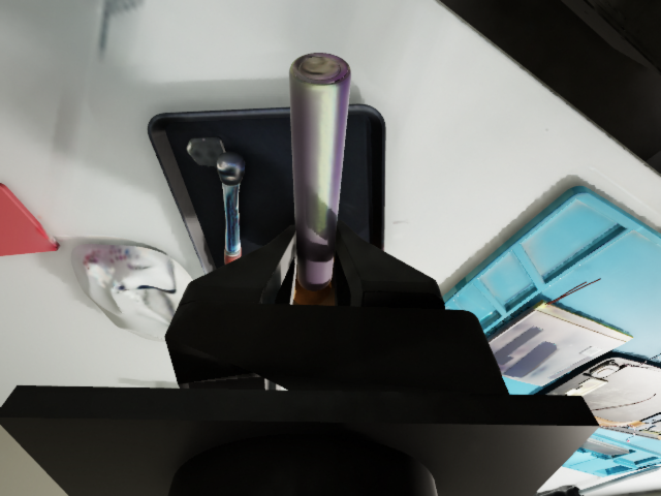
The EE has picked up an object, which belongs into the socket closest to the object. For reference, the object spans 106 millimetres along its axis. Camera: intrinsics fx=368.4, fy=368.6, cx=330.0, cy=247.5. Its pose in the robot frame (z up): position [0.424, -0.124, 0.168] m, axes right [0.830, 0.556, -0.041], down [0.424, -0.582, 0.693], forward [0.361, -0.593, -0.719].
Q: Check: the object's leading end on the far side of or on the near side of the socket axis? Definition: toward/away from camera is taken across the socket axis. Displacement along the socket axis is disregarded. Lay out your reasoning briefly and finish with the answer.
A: Leading end at (314,276), socket at (310,286)
Gap along the axis ≈ 4.6 mm
Pushed straight in, it lands at (314,280)
Its miss has a component of 4.7 px to the far side
Scale that way ≈ 1.75 px/mm
Offset = 4.7 / 1.75 = 2.7 mm
Final answer: Far side

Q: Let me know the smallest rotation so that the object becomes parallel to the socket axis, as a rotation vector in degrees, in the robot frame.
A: [4, 1, 7]

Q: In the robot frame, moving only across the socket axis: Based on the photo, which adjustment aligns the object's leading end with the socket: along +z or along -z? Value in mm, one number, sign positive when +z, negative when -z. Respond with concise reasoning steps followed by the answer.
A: Move right ≈ -3.0 mm, along [0.73, 0.63, -0.25]
Move to the far side ≈ -2.7 mm, along [-0.34, 0.02, -0.94]
z: -3.0 × -0.25 + -2.7 × -0.94 = 3.3 mm
Final answer: 3.3

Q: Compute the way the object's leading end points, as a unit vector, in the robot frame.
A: [0.50, -0.85, -0.17]

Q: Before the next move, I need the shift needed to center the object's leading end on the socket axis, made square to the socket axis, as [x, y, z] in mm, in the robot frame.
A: [-1.3, -1.9, 3.3]

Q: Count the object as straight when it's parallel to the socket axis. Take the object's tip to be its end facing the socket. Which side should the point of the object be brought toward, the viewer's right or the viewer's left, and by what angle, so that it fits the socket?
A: The viewer's right, 7°

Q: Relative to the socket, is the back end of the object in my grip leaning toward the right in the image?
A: Yes

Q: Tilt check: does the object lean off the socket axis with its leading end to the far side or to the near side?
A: Near side

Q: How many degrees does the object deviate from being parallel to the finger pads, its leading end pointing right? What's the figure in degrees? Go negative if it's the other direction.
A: 0

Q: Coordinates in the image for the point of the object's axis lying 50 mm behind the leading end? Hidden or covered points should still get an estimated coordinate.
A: (316,208)

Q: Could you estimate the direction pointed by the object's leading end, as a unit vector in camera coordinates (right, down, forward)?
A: [-0.05, 0.59, 0.81]
